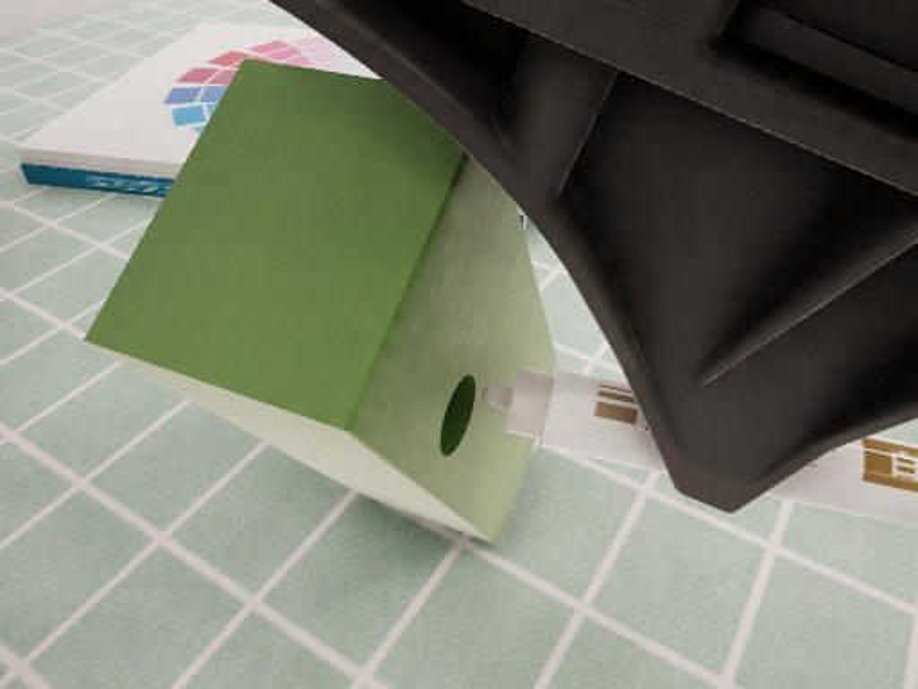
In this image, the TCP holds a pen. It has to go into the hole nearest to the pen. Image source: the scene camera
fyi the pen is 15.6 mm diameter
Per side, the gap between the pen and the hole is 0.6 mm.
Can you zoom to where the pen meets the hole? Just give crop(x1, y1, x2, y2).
crop(380, 280, 680, 580)
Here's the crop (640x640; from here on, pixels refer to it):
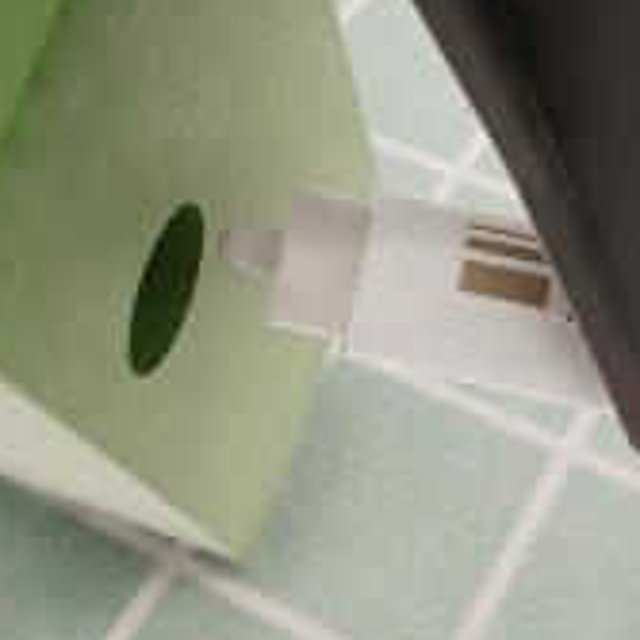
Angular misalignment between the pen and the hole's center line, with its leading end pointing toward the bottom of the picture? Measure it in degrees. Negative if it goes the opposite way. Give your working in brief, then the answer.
Leading end at (218, 240)
20 mm back along its center line: (431, 286)
If it were straight, that would be at (425, 303)
The difference has a component of 19.2 px toward the top of the picture
At about 11.09 px/mm, that's 19.2 / 11.09 = 1.7 mm
Its rear end leans asin(1.7 / 20) = 5° that way, so its leading end points toward the bottom of the picture
=> 5
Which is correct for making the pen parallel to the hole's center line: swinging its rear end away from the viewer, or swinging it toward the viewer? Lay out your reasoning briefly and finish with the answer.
If it were straight, the pen would be seen about 74° from end-on
It's seen about 87° from end-on
Its rear end leans 87 - 74 = 13° away from the viewer, so its leading end points toward the viewer
=> toward
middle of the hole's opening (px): (167, 289)
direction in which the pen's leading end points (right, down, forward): [-0.97, -0.20, 0.11]
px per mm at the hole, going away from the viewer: 3.3
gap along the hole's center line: 2.7 mm
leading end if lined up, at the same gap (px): (194, 298)
